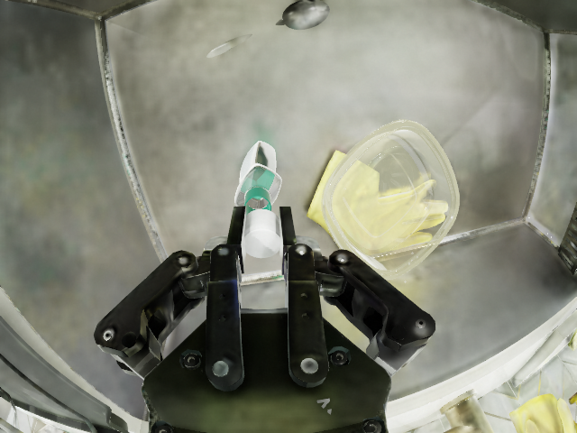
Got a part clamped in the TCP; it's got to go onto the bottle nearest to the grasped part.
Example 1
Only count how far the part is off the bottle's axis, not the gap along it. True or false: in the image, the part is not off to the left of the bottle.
True

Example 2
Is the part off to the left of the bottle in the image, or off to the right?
It's off to the right.

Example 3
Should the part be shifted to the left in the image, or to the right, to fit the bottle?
It should be shifted to the left.

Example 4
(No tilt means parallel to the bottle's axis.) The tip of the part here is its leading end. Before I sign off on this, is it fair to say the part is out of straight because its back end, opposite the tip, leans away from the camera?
Yes

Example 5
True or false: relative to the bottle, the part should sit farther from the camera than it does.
True

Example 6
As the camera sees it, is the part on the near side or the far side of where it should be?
the near side
